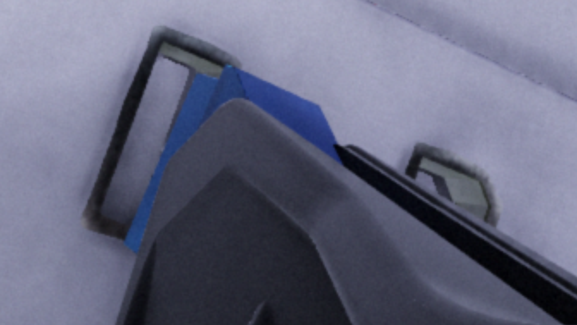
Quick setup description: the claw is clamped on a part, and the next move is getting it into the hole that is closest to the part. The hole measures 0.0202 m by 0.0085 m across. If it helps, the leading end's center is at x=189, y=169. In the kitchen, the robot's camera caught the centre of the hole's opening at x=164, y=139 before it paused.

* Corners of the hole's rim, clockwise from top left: x=162, y=39, x=228, y=67, x=167, y=240, x=98, y=215
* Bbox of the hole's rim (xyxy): [98, 39, 228, 240]
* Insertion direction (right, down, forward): [-0.44, 0.03, 0.90]
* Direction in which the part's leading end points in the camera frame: [-0.38, -0.09, 0.92]
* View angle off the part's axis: 22°
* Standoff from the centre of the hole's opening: 15.6 mm
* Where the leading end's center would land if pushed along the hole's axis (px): x=132, y=162
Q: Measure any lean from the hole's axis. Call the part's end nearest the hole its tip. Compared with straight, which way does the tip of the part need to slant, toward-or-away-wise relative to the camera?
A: Toward the camera
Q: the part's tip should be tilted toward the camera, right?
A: yes
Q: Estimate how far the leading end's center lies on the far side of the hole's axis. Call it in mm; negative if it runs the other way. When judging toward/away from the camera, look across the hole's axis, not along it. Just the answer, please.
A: -3.4
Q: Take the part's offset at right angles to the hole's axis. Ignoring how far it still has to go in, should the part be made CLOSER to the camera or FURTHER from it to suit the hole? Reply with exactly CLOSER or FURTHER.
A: FURTHER
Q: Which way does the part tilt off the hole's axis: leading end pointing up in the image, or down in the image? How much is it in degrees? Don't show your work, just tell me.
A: Up, 7°
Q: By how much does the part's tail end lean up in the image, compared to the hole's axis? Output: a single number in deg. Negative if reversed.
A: -7
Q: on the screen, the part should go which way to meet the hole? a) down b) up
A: b
